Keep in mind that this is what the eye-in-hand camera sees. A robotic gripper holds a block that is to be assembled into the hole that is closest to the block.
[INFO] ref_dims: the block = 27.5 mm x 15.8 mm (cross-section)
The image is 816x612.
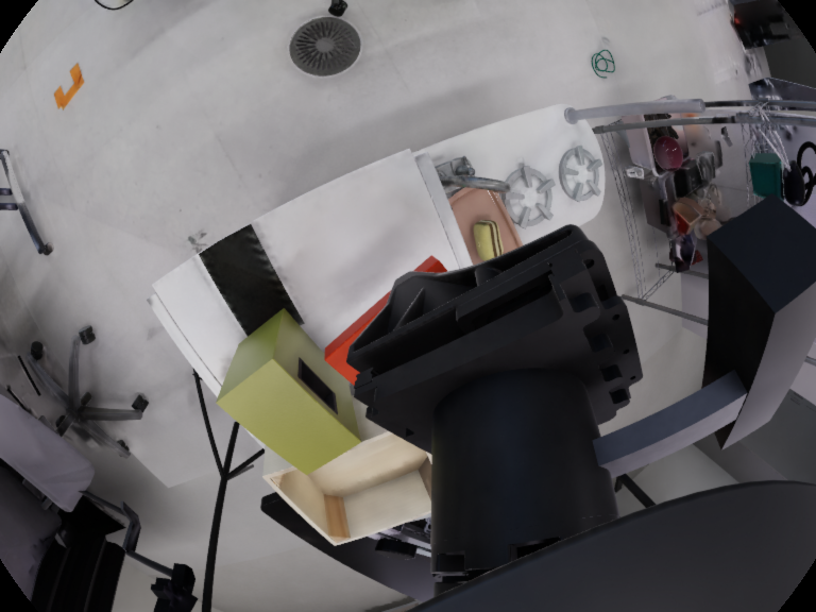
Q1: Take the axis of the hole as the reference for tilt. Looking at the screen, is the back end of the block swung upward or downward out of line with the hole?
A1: upward
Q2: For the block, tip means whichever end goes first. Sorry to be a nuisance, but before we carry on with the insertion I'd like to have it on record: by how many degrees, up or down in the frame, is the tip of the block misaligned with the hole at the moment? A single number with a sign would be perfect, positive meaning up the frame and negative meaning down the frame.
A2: -5.0°
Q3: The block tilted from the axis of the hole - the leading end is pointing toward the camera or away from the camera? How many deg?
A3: 5.0° away
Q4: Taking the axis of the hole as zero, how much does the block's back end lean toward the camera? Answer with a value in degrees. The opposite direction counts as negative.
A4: 5.0
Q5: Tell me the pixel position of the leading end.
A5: [339, 367]
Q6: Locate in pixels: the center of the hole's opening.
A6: [318, 386]
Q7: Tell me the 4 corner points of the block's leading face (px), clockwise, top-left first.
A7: [324, 348], [353, 373], [355, 386], [323, 360]
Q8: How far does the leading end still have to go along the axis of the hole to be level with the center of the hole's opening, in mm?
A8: 19.3 mm
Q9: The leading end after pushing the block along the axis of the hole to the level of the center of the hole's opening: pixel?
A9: [316, 383]
